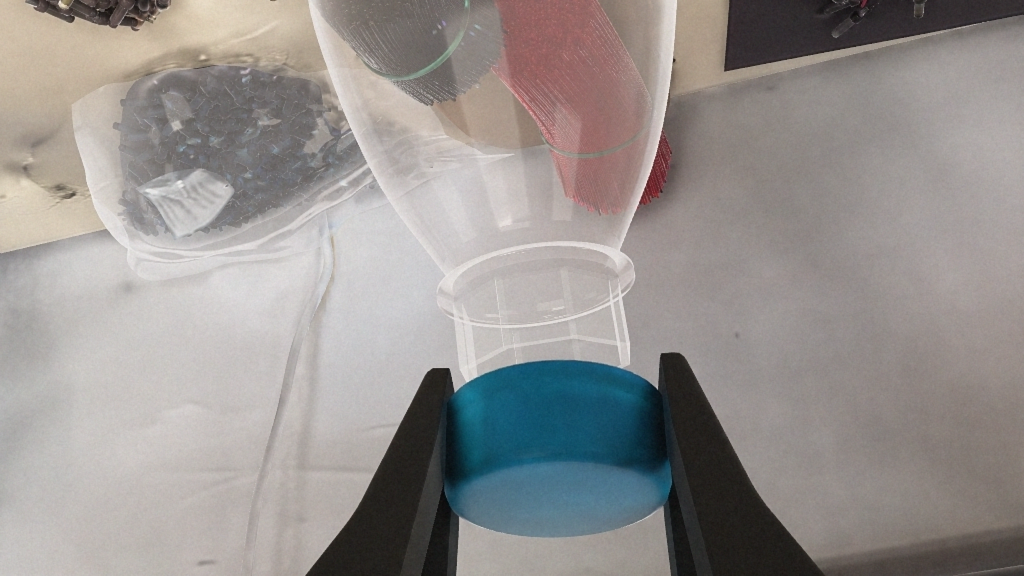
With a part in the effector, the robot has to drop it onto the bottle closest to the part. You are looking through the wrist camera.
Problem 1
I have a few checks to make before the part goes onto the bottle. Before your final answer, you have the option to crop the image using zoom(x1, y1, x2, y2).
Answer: zoom(320, 216, 680, 576)
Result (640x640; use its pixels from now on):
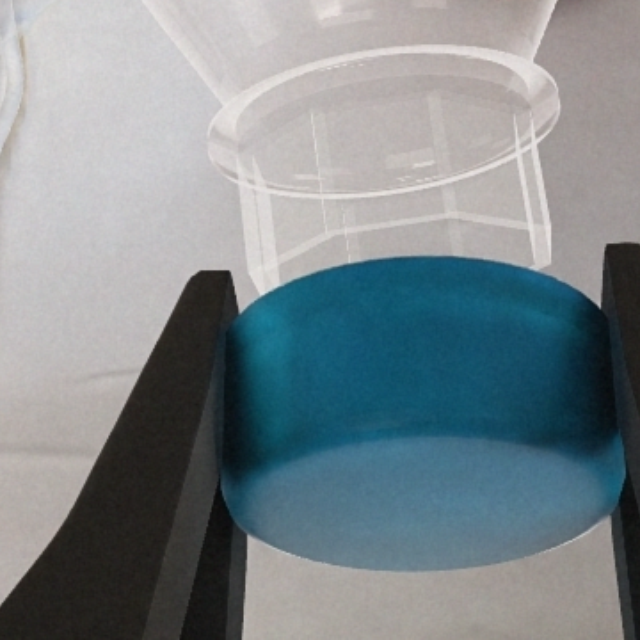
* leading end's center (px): [417, 347]
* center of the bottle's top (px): [403, 268]
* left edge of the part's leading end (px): [223, 358]
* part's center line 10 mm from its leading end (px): [421, 459]
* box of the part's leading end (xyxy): [222, 253, 613, 426]
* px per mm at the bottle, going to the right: 11.7
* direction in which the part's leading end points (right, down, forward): [-0.02, -0.84, 0.54]
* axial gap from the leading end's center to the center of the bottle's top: 7.0 mm
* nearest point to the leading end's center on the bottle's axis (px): [414, 347]
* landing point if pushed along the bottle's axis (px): [405, 268]
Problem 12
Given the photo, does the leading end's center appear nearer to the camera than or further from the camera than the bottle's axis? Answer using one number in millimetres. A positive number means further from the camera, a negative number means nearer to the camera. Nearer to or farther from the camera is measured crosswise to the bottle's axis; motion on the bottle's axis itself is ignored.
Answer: 0.1
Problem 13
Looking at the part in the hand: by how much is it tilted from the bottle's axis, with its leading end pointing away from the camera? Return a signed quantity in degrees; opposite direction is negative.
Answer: 11
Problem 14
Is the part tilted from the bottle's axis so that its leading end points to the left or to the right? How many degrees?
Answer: 5 degrees right
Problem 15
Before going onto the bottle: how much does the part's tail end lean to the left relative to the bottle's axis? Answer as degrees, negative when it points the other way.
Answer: 5
